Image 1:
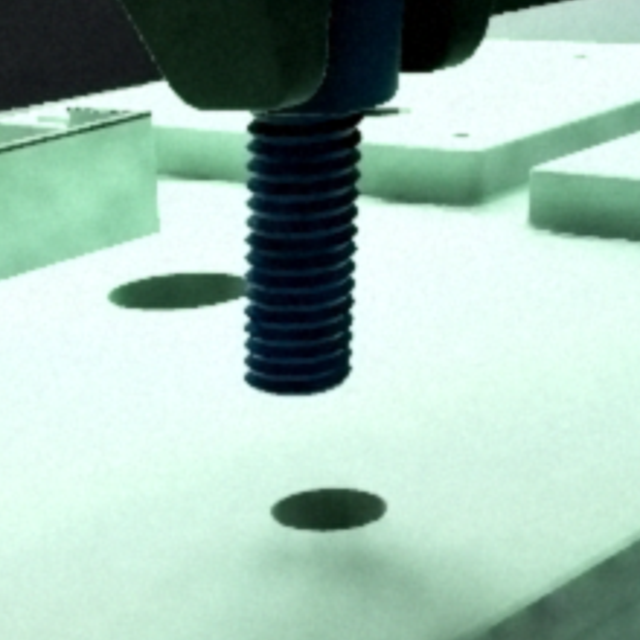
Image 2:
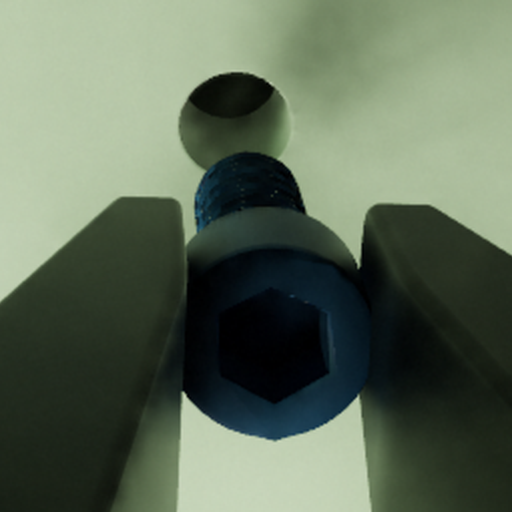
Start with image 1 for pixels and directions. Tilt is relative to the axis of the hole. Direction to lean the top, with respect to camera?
Away from the camera.
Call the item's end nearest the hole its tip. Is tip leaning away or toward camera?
away
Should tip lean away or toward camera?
toward
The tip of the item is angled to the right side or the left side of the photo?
It is angled to the left side.
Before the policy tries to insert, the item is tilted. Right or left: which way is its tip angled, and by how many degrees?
Left, 3 degrees
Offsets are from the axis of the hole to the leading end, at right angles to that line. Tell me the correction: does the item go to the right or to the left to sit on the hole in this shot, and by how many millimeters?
To the right, 2.1 millimeters
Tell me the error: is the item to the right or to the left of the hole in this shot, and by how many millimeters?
To the left, 2.1 millimeters
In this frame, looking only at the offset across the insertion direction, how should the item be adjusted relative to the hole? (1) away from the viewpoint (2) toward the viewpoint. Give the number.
2
